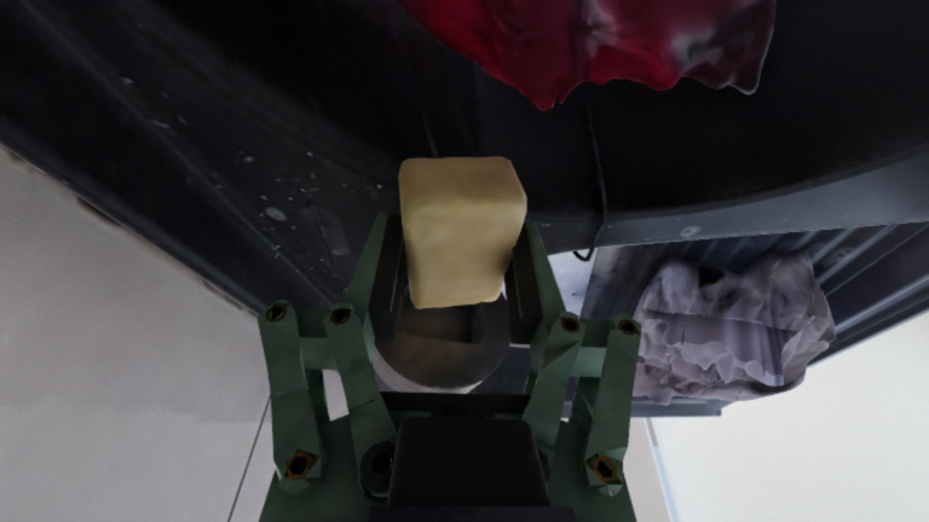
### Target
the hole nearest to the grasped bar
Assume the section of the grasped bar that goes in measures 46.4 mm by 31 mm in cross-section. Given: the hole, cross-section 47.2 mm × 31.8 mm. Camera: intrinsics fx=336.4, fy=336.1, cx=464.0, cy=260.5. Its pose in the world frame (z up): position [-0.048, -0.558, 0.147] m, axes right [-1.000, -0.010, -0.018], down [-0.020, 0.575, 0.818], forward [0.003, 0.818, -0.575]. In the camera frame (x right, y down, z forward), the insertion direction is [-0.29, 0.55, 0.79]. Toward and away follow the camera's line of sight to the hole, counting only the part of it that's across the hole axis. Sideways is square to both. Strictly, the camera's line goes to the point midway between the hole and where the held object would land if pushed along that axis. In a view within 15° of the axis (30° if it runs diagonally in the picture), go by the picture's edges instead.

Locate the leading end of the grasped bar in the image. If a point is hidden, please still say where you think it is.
[452, 284]
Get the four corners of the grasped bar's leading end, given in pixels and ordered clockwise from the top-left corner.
[411, 268], [486, 261], [496, 302], [415, 311]
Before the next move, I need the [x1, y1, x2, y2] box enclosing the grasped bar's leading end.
[411, 261, 496, 311]
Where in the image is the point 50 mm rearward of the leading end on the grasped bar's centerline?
[460, 219]
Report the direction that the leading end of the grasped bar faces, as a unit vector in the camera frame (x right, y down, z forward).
[-0.09, 0.61, 0.79]
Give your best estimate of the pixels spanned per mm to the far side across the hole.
1.6
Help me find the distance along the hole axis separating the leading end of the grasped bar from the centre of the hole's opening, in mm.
15.3 mm
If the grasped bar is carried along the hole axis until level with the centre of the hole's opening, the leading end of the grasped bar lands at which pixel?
[445, 298]
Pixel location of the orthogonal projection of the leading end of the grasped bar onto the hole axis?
[451, 300]
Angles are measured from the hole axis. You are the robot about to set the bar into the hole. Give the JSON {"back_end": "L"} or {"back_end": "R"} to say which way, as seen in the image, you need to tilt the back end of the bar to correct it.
{"back_end": "R"}
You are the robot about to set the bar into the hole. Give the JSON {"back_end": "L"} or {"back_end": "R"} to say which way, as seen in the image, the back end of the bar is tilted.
{"back_end": "L"}
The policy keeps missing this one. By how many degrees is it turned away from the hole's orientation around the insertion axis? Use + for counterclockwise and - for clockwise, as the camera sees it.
11°
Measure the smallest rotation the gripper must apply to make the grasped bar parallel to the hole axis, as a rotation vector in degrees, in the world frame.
[-3, 1, -12]
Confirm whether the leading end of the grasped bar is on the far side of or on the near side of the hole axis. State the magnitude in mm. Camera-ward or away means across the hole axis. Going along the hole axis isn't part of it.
far side, 8.8 mm
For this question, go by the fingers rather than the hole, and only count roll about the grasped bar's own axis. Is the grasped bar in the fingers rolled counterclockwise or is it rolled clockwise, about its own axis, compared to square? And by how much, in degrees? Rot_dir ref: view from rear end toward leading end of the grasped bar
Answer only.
counterclockwise, 10°
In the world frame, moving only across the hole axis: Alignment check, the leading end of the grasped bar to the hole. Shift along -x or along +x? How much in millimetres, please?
+x, 0.5 mm
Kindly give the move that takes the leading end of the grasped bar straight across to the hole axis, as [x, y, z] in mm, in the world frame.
[0.5, -0.1, 9.4]
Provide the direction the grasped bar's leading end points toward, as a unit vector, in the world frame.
[0.08, 1.00, 0.05]
